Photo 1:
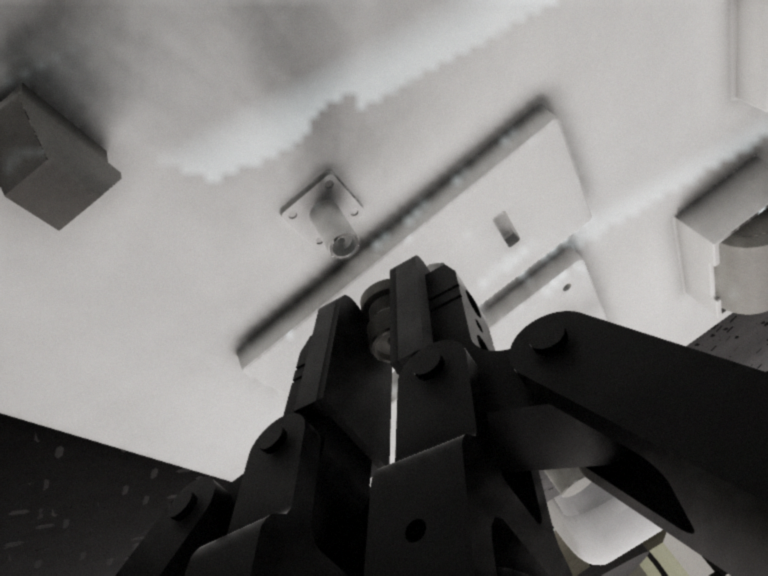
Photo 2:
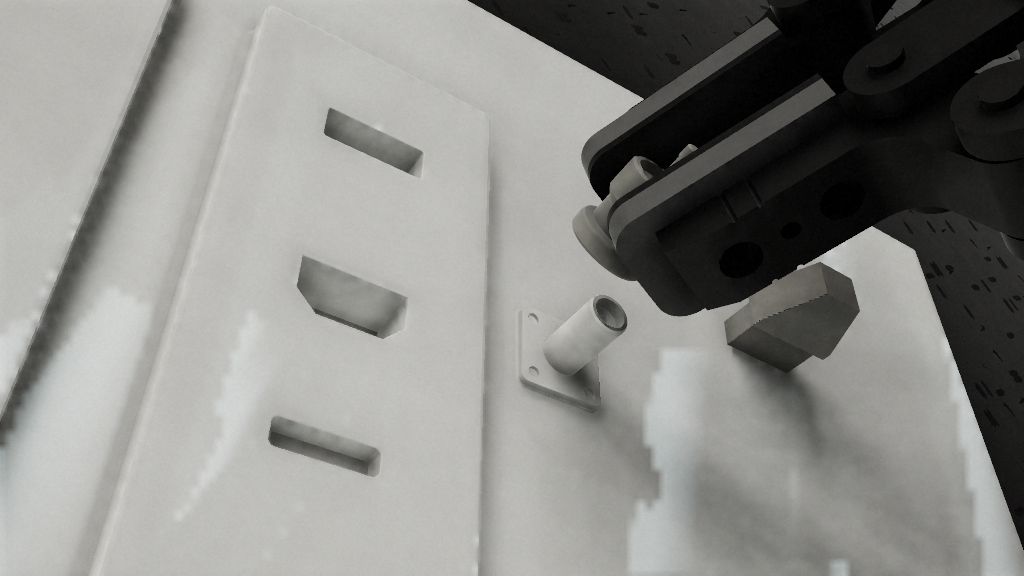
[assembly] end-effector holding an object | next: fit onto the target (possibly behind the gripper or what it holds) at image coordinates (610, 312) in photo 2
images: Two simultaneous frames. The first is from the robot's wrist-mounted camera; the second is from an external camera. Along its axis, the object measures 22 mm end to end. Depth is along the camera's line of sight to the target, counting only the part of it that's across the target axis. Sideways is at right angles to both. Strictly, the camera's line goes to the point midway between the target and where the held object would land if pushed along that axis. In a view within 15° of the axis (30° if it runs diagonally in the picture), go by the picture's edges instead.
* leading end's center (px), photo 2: (605, 250)
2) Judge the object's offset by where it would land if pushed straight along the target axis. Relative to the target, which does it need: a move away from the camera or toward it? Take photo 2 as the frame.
away
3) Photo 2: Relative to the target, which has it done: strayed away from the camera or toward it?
toward
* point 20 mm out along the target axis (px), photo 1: (375, 297)
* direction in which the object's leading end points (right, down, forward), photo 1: [-0.14, -0.71, 0.69]
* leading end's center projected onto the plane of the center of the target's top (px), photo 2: (559, 293)
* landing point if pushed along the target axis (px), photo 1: (369, 266)
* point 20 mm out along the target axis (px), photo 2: (683, 248)
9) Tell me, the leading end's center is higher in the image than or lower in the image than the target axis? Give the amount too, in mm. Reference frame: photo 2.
higher, 8.5 mm
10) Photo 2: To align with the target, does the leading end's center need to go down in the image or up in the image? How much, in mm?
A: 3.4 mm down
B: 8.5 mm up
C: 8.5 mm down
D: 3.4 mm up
C
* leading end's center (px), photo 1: (389, 298)
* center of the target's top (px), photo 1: (344, 246)
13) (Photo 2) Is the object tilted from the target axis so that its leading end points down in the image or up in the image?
down
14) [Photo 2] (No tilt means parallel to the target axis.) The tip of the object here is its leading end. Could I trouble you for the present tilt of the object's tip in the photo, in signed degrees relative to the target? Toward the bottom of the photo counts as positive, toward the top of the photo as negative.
+3°
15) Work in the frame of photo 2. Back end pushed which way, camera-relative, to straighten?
Toward the camera.
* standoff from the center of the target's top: 13.2 mm
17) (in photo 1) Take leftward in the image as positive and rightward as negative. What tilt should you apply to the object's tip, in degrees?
15°
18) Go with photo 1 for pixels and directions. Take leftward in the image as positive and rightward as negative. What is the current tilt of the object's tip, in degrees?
-15°
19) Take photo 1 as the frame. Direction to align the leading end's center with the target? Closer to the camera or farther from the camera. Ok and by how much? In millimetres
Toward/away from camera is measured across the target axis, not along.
closer, 10.8 mm
